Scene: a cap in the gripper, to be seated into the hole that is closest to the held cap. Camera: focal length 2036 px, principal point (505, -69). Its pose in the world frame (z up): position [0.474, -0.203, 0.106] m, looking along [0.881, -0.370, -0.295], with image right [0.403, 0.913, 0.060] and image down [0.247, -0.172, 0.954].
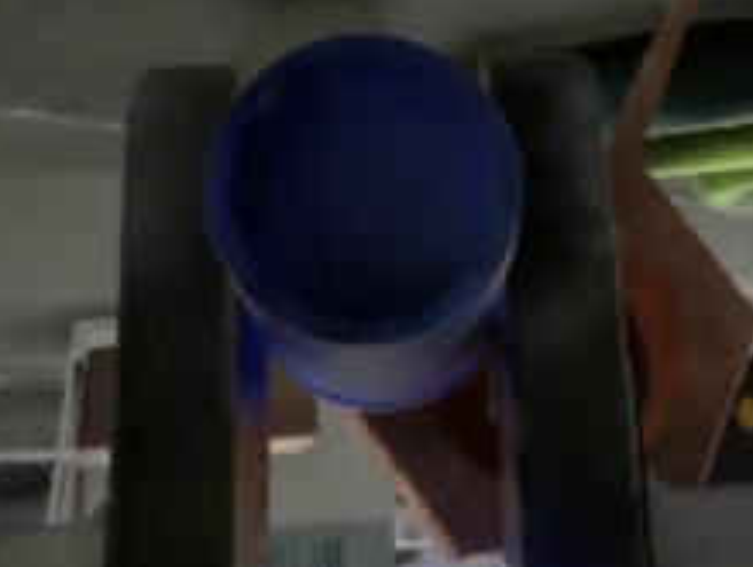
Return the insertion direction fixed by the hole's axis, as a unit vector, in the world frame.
[0.89, -0.46, 0.00]

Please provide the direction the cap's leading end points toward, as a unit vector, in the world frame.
[0.90, -0.44, 0.01]

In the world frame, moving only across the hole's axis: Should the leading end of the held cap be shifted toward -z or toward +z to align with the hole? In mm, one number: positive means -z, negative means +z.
-5

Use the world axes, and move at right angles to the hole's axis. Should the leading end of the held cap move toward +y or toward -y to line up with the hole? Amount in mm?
11 mm +y

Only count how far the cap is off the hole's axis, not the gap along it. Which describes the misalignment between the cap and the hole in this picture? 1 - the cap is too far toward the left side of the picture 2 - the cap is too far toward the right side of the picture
1

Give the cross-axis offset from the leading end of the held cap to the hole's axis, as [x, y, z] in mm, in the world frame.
[5.5, 10.7, 5.3]

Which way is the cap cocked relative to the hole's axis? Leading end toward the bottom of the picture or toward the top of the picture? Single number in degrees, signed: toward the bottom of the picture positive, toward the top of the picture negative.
0

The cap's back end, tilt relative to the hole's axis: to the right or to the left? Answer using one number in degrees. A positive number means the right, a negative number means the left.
-1

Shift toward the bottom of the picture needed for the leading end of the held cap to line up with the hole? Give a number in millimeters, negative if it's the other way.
+5

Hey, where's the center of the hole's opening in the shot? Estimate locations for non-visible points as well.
(548, 345)

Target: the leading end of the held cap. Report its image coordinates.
(379, 275)

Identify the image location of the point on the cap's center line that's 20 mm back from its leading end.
(373, 228)

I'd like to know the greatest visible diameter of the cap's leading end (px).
268

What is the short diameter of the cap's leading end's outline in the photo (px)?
264

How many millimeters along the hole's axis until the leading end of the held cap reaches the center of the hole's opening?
Can't tell exactly when looking along the axis: roughly 0 to 9 mm. A look from the side would settle it.

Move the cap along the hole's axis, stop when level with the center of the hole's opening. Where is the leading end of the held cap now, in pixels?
(379, 281)

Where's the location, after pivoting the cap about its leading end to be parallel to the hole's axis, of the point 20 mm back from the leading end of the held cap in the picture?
(379, 231)
